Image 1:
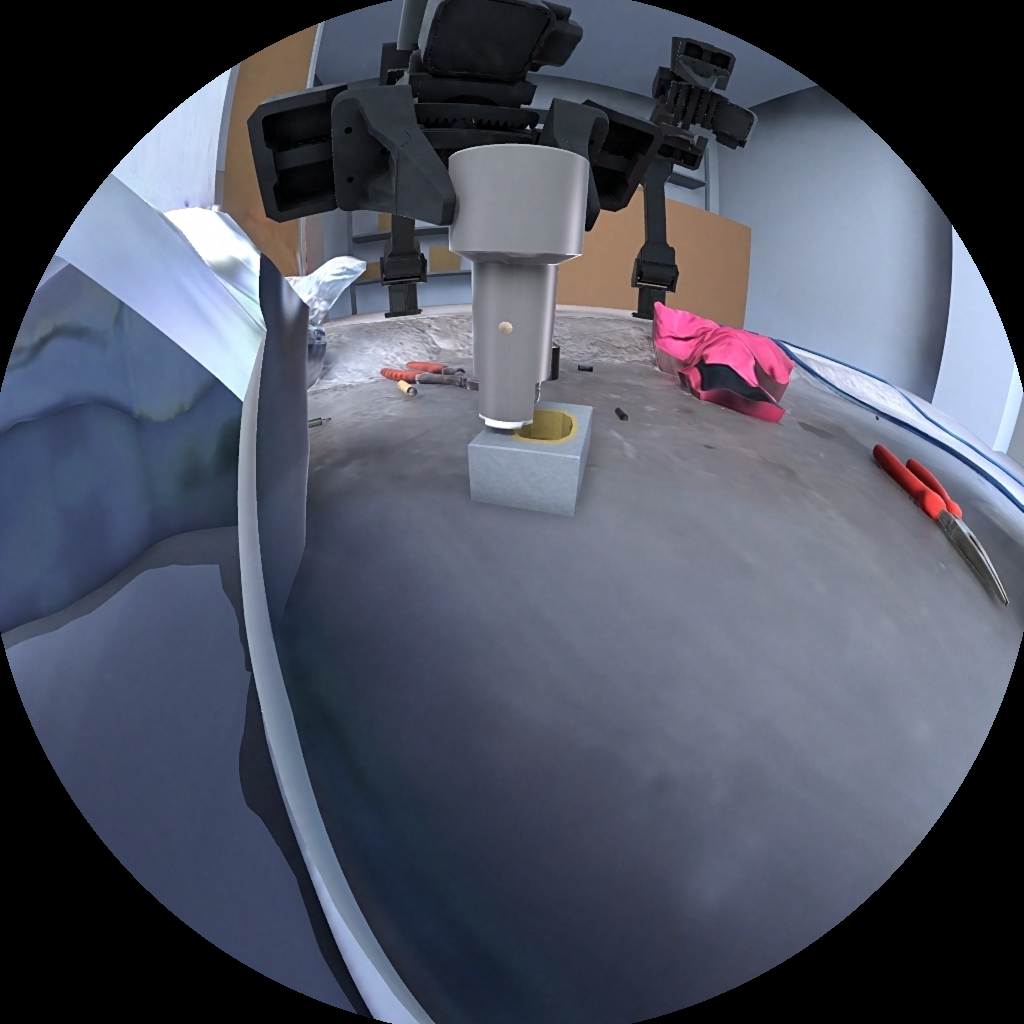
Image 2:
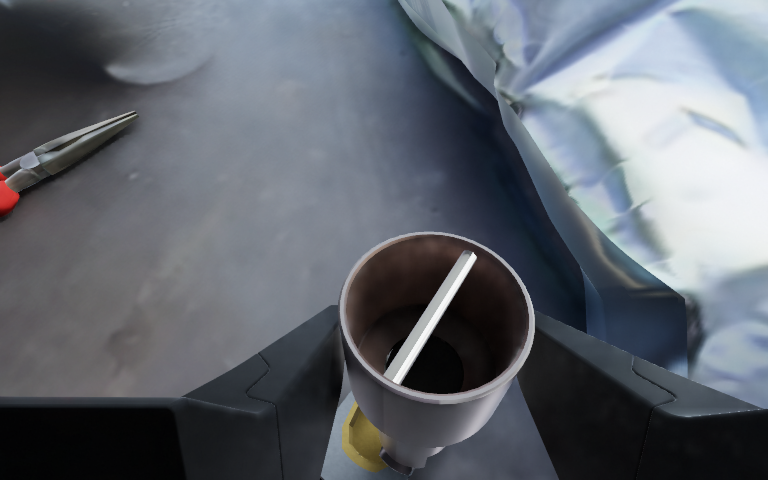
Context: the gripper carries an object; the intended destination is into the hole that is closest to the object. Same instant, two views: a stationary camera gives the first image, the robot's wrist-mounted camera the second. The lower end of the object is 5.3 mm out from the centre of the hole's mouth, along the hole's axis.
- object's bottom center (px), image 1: [510, 410]
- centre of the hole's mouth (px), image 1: [543, 423]
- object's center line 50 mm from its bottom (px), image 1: [514, 282]
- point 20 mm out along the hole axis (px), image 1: [545, 374]
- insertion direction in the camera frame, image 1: [0.00, 0.83, 0.55]
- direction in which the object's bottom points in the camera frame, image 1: [-0.03, 0.72, 0.69]
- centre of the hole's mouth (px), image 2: [384, 415]
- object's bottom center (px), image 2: [413, 428]
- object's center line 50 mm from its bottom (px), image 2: [422, 380]
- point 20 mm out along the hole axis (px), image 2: [381, 408]
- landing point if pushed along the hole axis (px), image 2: [413, 430]
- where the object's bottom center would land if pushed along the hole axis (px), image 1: [510, 422]
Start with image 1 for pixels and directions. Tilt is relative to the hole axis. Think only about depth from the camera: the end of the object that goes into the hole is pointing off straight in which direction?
Away from the camera
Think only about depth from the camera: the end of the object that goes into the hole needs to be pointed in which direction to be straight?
Toward the camera
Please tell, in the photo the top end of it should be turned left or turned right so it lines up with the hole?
left
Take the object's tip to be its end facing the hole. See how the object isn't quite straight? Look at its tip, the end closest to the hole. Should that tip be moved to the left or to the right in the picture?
Right
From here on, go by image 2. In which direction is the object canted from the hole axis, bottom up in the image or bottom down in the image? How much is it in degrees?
down, 10.0°
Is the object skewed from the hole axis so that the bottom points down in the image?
yes
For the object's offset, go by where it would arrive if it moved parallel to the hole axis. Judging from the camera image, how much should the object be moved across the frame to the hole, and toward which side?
12 mm toward the left
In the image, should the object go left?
Yes
